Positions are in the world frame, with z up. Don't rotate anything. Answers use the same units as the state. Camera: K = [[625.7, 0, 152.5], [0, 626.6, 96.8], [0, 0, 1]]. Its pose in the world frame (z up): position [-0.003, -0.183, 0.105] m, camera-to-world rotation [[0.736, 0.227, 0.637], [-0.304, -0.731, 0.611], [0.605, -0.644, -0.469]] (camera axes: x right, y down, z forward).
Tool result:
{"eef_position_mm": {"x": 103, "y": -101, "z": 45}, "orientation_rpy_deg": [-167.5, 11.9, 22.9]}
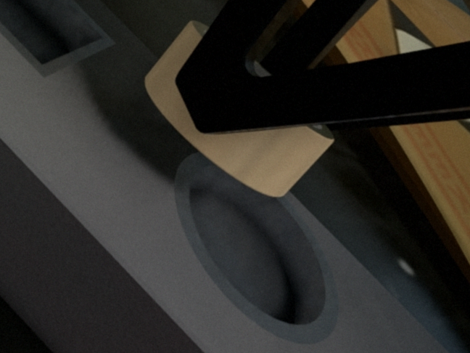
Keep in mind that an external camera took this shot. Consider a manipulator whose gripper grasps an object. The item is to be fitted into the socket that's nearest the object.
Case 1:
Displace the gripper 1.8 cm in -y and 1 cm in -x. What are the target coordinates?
{"x": 93, "y": -119, "z": 45}
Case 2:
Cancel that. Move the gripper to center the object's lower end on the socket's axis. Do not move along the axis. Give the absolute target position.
{"x": 118, "y": -121, "z": 45}
